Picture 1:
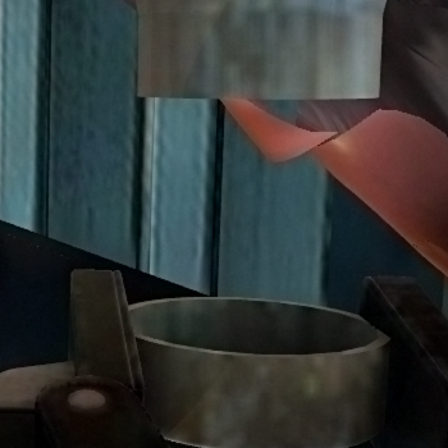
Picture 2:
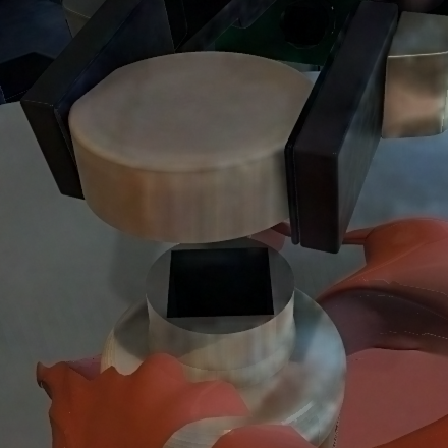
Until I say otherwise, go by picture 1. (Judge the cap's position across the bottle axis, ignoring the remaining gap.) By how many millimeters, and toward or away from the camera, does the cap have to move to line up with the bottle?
9.6 mm toward the camera.

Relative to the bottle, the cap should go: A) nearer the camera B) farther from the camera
A
